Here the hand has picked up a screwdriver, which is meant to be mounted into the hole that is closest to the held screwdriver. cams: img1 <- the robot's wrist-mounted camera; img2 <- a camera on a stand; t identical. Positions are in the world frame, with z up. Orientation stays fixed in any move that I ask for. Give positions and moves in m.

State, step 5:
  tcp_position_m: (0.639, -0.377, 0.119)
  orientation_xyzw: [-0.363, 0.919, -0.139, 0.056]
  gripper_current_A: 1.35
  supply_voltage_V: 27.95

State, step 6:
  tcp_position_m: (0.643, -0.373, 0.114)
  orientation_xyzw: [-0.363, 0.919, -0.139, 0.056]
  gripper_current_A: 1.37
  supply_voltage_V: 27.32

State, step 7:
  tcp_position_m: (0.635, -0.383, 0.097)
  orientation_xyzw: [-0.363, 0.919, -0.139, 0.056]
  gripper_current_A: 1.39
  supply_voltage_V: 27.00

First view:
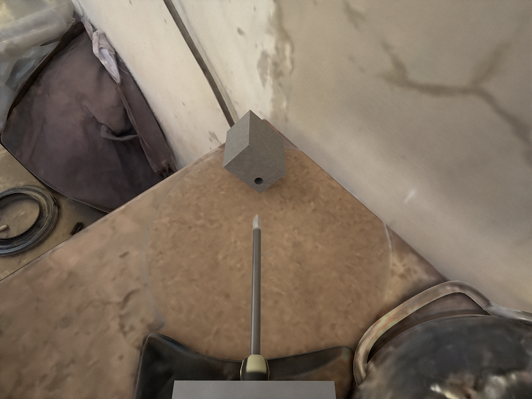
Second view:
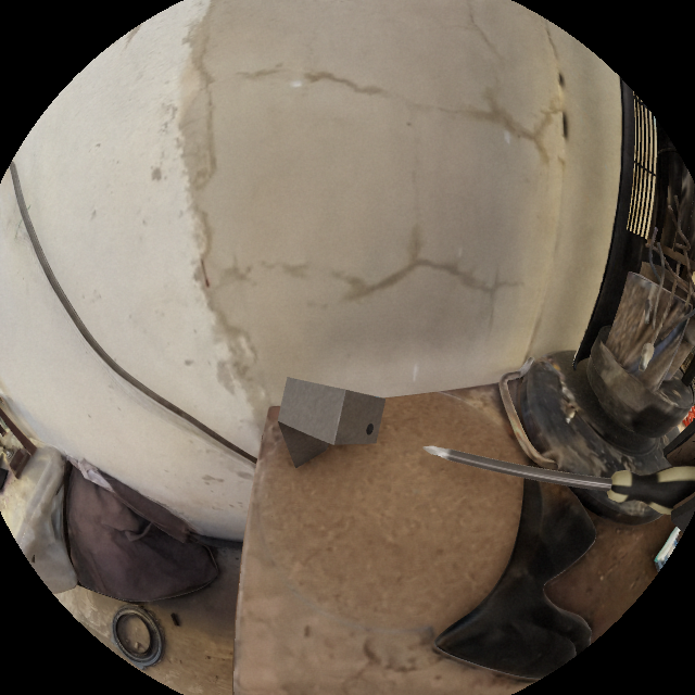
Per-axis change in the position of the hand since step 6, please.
(-0.008, -0.010, -0.017)
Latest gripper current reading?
1.39 A
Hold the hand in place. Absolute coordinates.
(0.635, -0.383, 0.097)
